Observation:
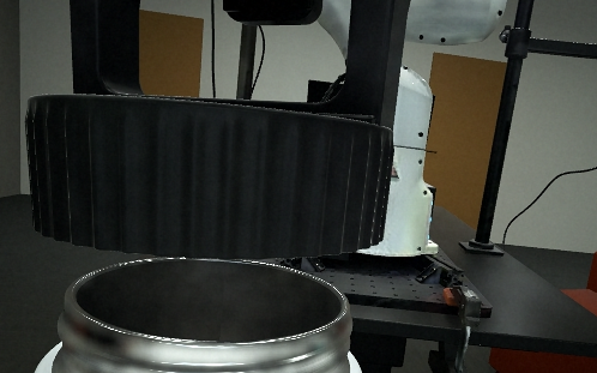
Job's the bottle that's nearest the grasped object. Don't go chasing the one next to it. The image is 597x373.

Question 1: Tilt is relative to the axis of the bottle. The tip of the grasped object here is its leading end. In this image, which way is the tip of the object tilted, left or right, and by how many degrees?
Right, 3 degrees
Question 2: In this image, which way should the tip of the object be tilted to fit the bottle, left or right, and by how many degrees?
Left, 3 degrees
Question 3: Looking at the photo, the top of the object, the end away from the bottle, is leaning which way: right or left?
left
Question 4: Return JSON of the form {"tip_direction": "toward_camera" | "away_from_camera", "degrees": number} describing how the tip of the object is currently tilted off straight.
{"tip_direction": "toward_camera", "degrees": 2}
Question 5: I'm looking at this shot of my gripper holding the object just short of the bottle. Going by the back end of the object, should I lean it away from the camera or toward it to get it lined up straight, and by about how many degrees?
Toward the camera, 2°
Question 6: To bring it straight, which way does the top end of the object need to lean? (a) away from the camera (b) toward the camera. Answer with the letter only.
b
